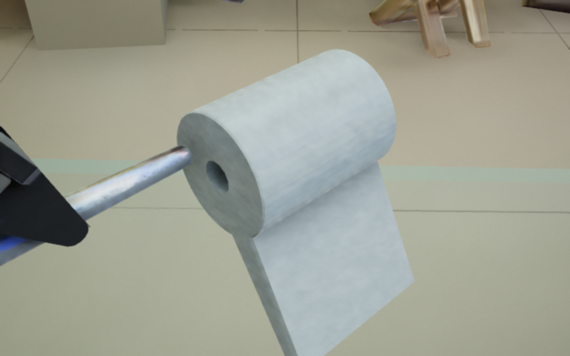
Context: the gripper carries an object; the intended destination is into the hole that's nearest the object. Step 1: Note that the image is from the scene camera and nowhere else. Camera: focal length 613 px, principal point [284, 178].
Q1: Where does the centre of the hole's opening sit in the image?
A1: [217, 177]

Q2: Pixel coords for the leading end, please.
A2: [188, 152]

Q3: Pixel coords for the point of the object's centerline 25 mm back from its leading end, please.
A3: [117, 187]

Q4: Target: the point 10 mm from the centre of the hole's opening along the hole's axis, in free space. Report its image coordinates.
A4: [191, 190]

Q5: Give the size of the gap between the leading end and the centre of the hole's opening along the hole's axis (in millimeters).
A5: 5.6

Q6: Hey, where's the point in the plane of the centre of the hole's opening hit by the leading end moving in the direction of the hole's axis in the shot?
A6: [202, 145]

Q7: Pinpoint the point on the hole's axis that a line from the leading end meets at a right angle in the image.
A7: [203, 184]

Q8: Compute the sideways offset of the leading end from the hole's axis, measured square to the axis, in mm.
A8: 10.9
